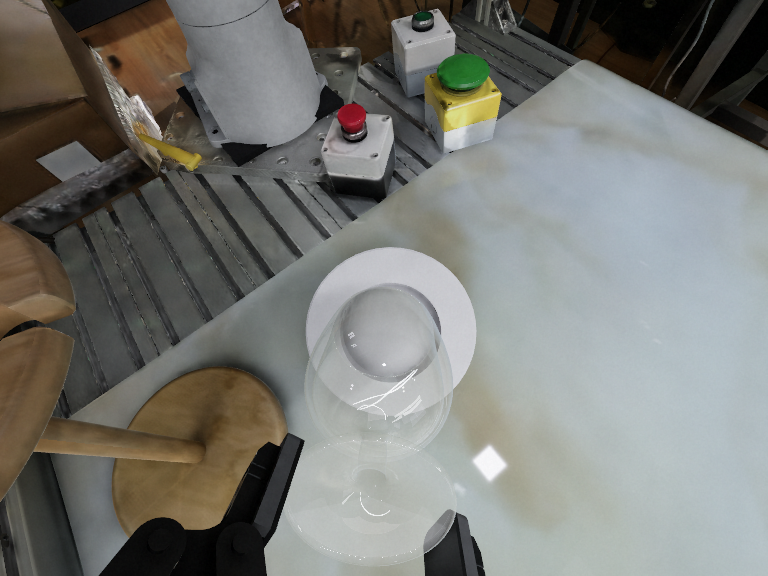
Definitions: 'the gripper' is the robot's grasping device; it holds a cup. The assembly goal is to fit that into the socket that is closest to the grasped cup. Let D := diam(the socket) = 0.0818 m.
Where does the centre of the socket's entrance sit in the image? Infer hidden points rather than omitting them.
(390,333)
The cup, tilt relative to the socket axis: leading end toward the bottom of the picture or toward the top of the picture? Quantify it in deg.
Up, 15°
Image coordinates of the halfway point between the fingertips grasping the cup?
(367,491)
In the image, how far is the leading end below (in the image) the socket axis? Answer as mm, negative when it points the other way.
-6.3
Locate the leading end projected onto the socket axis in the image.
(390,342)
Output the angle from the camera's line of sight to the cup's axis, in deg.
27°
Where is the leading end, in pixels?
(383,334)
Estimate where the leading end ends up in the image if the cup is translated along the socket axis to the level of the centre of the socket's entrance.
(384,325)
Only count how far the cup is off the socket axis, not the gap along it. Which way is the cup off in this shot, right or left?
It's off to the left.
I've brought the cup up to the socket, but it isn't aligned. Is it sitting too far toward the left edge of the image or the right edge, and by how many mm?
The left edge, 5.2 mm
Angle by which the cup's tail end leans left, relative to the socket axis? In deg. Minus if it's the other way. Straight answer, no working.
+1
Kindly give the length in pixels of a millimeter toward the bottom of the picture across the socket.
1.2
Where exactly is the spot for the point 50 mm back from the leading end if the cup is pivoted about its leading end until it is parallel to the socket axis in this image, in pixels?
(381,351)
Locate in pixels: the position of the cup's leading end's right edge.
(434,334)
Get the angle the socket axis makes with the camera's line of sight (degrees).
12°
